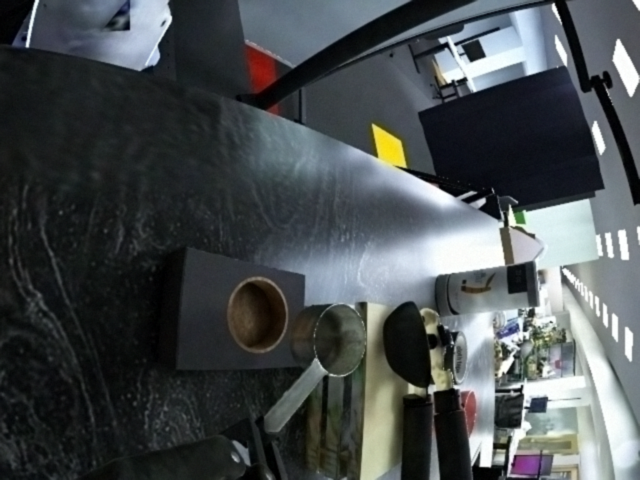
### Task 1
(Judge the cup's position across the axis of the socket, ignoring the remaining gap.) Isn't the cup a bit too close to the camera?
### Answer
No
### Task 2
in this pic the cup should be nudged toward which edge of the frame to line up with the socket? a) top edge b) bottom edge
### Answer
a
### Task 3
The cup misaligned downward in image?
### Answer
Yes
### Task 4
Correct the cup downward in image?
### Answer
No
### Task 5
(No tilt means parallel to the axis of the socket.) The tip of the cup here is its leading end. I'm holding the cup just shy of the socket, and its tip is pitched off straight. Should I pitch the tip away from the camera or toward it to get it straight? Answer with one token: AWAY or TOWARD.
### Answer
TOWARD
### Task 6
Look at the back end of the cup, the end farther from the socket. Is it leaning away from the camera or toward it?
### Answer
Toward it
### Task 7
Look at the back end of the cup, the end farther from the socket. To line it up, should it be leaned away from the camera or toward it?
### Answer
Away
